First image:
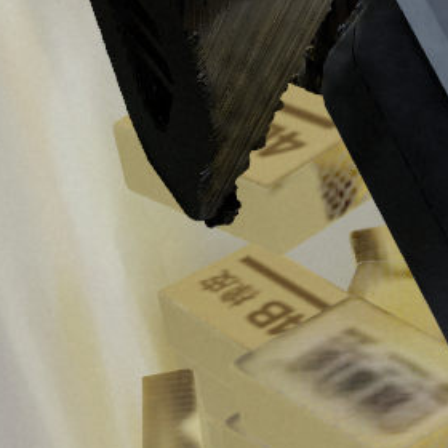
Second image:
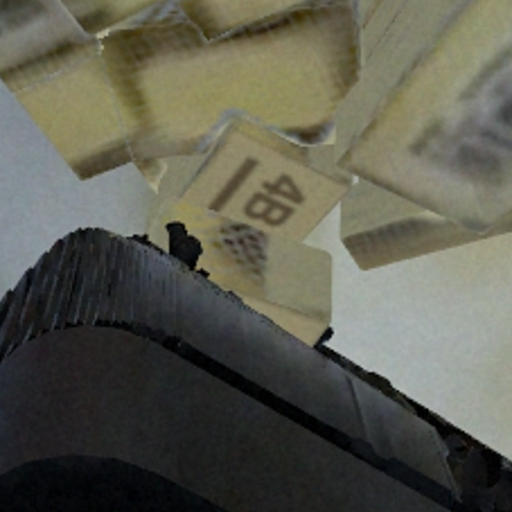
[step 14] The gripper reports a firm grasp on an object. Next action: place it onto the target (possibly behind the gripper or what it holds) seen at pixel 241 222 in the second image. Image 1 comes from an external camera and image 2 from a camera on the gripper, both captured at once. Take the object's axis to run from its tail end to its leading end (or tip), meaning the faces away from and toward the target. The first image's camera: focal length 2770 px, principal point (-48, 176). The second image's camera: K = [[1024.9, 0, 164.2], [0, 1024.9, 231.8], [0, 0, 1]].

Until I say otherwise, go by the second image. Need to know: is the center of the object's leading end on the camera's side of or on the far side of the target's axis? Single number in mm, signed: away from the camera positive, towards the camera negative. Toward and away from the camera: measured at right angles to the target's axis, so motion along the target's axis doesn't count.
-0.2
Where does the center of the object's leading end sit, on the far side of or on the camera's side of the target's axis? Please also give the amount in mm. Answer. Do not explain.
Camera's side, 0.2 mm
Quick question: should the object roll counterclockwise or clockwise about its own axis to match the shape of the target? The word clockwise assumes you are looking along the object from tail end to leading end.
Clockwise
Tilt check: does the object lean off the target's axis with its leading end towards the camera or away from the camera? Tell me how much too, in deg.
0°
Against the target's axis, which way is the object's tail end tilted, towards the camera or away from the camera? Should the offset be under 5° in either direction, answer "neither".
neither
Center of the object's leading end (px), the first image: (257, 188)
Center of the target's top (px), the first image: (262, 297)
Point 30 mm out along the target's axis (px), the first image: (224, 109)
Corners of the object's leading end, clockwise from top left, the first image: (124, 191), (235, 122), (396, 186), (281, 260)
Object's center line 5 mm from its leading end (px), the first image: (251, 157)
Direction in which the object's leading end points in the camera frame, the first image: [0.23, 0.85, 0.48]
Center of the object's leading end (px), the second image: (201, 303)
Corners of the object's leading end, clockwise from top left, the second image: (166, 190), (336, 250), (230, 396), (85, 349)
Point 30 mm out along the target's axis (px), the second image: (218, 402)
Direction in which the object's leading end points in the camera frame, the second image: [0.13, -0.70, 0.71]
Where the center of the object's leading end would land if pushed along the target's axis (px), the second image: (214, 218)
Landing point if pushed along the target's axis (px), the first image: (276, 284)
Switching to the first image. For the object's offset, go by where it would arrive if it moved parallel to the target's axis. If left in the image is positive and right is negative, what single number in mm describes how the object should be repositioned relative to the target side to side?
+2.3 mm
